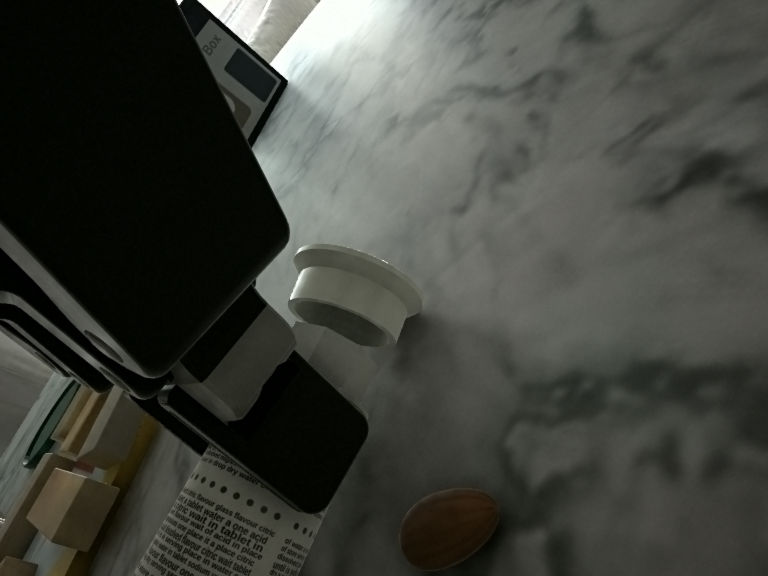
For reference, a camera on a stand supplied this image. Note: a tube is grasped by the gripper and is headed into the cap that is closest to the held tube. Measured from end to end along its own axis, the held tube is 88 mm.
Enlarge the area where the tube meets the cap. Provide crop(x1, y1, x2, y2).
crop(170, 166, 580, 576)
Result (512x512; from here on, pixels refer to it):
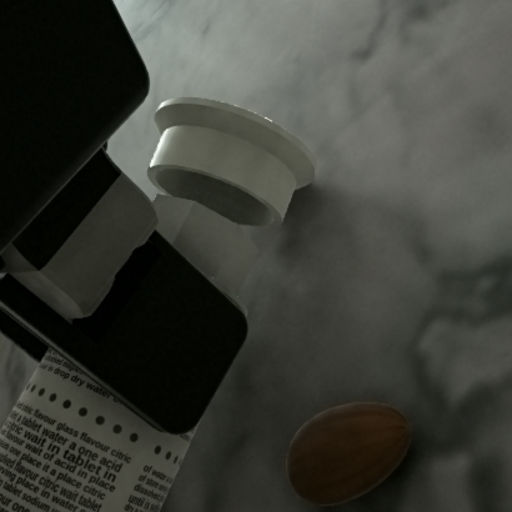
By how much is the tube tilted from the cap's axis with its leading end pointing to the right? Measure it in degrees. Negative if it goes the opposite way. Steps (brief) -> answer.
Leading end at [203, 227]
50 mm back along its center line: [65, 492]
If it were straight, that would be at [94, 501]
The difference has a component of 29.7 px to the left
At about 6.14 px/mm, that's 29.7 / 6.14 = 4.8 mm
Its tail end leans asin(4.8 / 50) = 6° that way, so its leading end points to the right
So: 6
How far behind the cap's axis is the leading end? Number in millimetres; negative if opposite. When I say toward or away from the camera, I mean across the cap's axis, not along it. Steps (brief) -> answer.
Leading end at [203, 227], cap at [214, 199]
Gap along the axis ≈ 6.3 mm
Pushed straight in, it lands at [214, 198]
Its miss has a component of 0.6 px toward the viewer
Scale that way ≈ 1.44 px/mm
Offset = 0.6 / 1.44 = 0.4 mm
So: -0.4
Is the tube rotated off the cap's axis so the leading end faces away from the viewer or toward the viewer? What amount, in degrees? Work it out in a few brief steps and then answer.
If it were straight, the tube would be seen about 76° from end-on
It's seen about 71° from end-on
Its tail end leans 76 - 71 = 5° toward the viewer, so its leading end points away from the viewer
So: 5 degrees away
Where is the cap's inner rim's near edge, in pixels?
[221, 180]
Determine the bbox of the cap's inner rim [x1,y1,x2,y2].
[155, 168, 274, 225]
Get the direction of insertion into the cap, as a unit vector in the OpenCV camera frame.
[0.32, -0.87, 0.37]
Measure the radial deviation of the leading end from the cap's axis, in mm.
0.4
